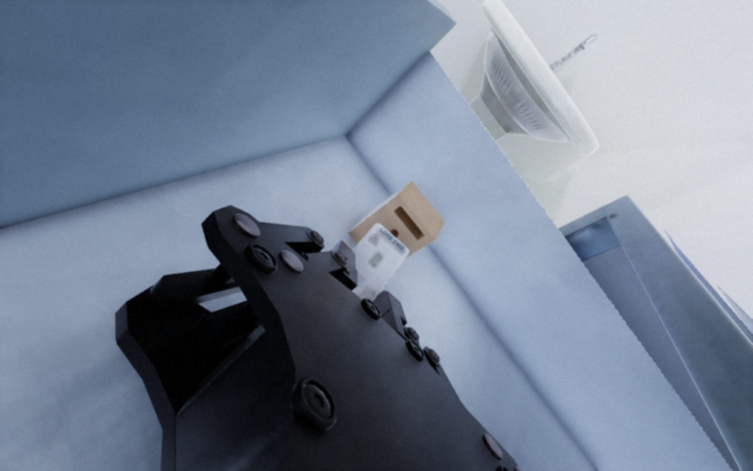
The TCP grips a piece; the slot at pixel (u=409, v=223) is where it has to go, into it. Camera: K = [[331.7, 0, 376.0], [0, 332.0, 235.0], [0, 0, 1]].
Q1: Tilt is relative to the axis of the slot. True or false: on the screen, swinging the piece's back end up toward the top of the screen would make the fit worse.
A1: False
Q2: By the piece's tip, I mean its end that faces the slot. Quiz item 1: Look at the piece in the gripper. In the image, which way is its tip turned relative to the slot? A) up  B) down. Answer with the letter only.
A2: A
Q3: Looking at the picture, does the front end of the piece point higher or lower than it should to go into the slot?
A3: higher
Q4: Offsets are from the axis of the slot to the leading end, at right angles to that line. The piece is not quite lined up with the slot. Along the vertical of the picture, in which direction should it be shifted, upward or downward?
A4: Downward
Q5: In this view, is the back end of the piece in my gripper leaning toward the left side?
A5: Yes
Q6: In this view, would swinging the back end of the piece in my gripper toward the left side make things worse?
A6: Yes
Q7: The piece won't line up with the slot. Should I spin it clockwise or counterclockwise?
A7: Spin it 10° clockwise.
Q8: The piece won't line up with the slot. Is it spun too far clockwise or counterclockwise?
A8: It's spun 10° too far counterclockwise.
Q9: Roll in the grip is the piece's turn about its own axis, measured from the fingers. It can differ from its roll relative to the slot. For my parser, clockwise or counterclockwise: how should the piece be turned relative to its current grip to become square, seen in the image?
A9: clockwise
